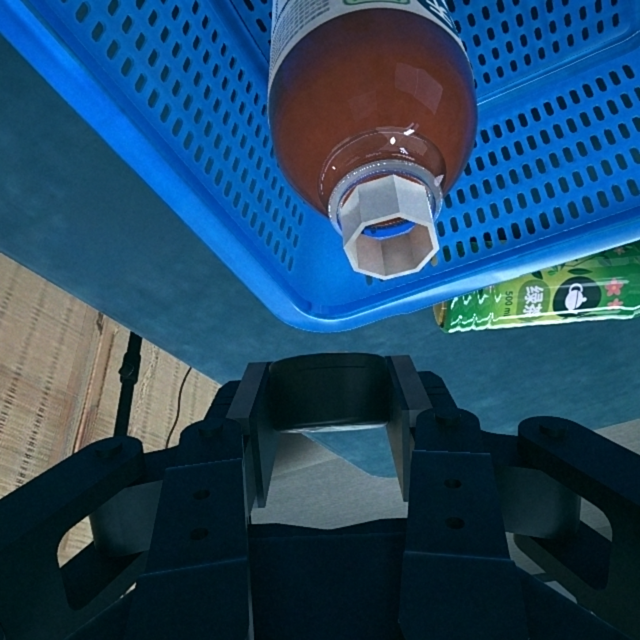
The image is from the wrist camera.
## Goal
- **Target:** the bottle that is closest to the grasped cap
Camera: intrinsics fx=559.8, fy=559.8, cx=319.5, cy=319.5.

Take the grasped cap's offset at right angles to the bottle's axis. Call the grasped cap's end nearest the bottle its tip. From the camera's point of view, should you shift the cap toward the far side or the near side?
The near side
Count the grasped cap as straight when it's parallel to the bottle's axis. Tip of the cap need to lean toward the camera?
No
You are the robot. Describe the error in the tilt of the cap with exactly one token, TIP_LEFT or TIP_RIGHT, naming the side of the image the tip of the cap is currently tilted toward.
TIP_RIGHT
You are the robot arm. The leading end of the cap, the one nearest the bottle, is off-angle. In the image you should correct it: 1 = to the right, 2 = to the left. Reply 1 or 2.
2
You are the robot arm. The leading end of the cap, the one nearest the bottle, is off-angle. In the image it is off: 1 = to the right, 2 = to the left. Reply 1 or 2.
1
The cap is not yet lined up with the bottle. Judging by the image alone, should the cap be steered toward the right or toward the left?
Toward the right
